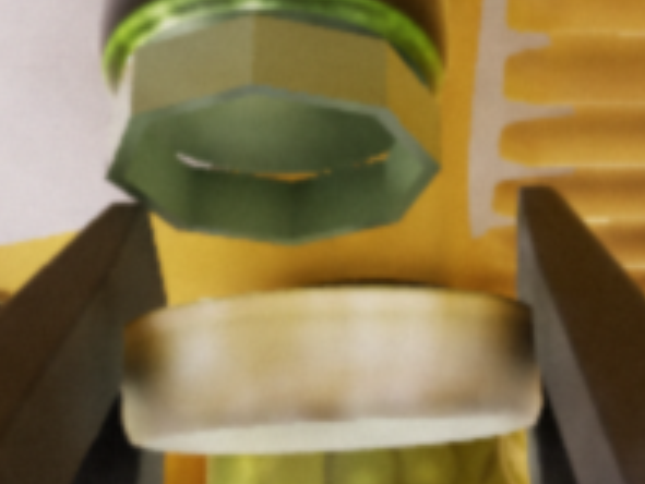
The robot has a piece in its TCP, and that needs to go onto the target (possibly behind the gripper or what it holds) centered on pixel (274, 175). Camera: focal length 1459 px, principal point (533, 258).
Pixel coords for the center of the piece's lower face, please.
(333, 322)
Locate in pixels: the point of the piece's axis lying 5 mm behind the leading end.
(335, 384)
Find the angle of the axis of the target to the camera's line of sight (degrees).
62°
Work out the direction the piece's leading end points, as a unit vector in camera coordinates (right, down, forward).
[-0.06, -0.98, 0.19]
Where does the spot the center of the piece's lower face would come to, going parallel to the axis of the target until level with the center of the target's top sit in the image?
(333, 178)
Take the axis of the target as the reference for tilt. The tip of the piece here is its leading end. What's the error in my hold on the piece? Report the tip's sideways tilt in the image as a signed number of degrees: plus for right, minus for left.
-2°
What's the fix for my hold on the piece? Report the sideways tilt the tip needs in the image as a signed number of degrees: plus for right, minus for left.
2°
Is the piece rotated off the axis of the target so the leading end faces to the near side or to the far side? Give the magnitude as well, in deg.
near side, 14°
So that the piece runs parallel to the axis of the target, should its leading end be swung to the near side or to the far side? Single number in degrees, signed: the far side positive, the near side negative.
14
